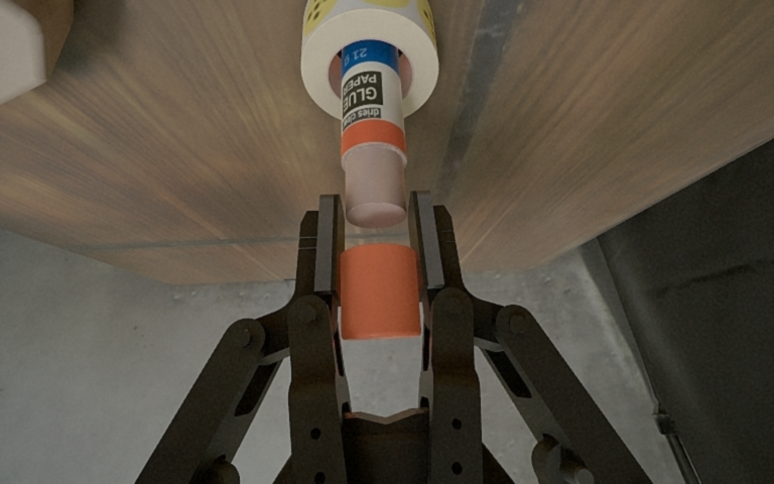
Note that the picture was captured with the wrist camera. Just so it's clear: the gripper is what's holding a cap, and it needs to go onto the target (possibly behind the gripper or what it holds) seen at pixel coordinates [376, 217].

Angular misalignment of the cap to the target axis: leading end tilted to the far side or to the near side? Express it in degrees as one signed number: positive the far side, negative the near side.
-1
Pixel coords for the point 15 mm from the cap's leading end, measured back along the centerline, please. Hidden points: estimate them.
(379, 297)
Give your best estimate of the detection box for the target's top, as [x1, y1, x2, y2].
[345, 203, 407, 228]
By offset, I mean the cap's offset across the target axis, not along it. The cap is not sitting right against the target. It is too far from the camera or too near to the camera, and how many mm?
Too near to the camera, by 3 mm.
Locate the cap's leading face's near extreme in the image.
(377, 243)
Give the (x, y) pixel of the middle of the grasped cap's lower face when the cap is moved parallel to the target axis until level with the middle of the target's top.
(376, 213)
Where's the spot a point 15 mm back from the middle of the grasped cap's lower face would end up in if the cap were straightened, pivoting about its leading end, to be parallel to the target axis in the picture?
(379, 296)
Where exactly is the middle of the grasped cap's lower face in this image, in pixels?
(378, 255)
